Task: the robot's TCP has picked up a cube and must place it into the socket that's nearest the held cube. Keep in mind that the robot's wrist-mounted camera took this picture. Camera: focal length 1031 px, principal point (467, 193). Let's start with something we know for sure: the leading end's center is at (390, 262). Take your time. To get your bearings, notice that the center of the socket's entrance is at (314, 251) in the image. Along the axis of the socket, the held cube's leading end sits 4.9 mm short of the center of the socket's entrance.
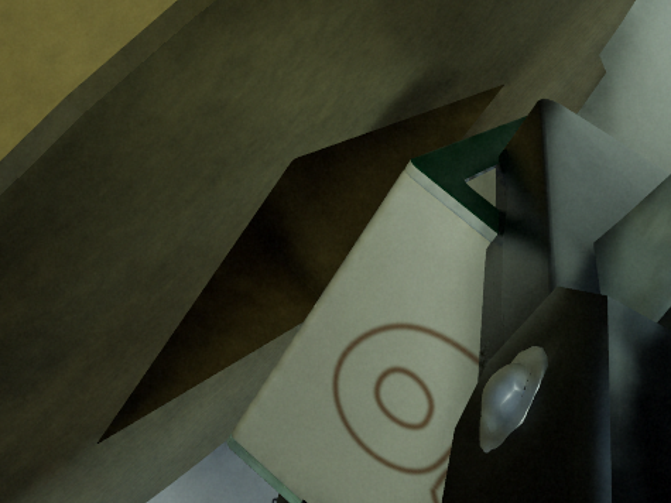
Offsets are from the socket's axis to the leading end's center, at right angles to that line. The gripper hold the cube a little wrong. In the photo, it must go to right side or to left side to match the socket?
Left side

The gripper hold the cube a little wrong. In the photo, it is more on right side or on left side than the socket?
Right side

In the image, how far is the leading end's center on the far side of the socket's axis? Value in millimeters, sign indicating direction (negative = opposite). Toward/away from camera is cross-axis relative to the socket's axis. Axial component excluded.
3

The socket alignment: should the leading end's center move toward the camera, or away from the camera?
toward

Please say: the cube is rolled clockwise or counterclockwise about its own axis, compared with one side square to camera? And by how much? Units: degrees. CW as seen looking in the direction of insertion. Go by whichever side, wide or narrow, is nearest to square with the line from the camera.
counterclockwise, 27 deg

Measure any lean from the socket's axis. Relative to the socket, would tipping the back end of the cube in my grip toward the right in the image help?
No

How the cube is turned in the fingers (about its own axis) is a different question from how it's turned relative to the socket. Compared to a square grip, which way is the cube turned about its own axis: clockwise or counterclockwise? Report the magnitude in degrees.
clockwise, 1 deg

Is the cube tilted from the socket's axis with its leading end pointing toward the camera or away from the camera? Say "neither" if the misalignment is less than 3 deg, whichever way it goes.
neither

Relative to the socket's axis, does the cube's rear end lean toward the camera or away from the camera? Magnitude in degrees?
toward, 1 deg

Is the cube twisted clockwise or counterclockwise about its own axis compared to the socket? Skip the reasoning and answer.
clockwise

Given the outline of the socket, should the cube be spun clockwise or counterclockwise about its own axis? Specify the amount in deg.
counterclockwise, 7 deg

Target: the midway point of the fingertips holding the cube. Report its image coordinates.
(505, 321)

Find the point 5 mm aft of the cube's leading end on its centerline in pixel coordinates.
(432, 297)

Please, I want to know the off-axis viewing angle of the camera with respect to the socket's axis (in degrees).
77 deg

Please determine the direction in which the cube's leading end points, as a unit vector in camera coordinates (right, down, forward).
[-0.77, -0.62, 0.18]

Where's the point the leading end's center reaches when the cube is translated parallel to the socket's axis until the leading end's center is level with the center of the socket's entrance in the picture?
(353, 225)

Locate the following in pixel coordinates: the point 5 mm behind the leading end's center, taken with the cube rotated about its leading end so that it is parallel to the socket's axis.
(428, 302)
